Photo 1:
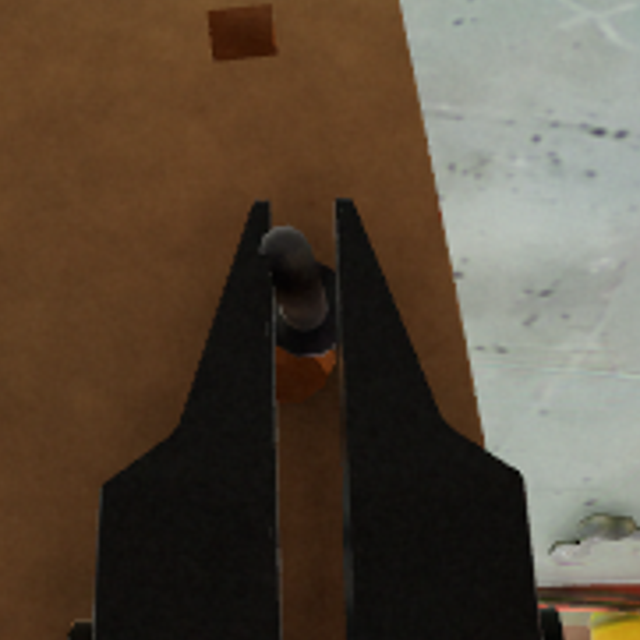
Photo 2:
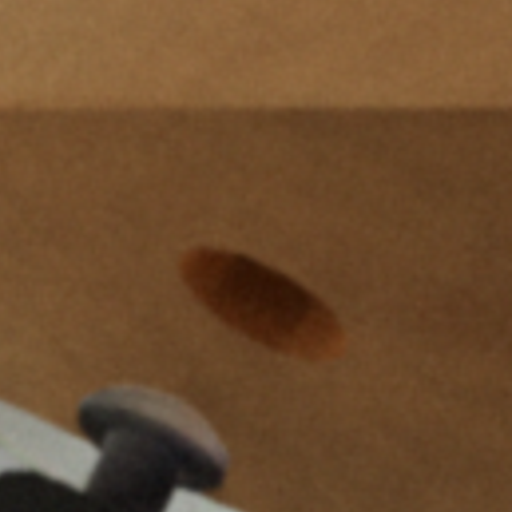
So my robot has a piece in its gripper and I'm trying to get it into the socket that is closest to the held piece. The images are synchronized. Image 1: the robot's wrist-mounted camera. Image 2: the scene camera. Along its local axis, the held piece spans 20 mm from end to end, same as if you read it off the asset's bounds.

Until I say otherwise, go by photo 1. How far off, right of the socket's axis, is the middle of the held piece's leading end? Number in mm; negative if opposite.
3
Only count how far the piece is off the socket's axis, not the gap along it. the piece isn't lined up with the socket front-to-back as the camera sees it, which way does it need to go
back, away from the camera
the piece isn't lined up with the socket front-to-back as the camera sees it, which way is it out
forward, toward the camera
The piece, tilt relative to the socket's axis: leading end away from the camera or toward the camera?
away
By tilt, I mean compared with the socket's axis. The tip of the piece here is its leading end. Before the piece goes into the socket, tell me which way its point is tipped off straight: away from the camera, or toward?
Away
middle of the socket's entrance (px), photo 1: (279, 351)
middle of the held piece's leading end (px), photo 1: (305, 313)
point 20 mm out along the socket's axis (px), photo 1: (271, 258)
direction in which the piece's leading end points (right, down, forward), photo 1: [0.04, 0.39, 0.92]
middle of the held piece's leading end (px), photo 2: (161, 415)
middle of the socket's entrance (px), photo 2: (257, 304)
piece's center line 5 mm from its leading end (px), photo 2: (131, 478)
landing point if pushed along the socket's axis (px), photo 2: (264, 283)
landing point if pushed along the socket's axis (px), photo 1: (308, 366)
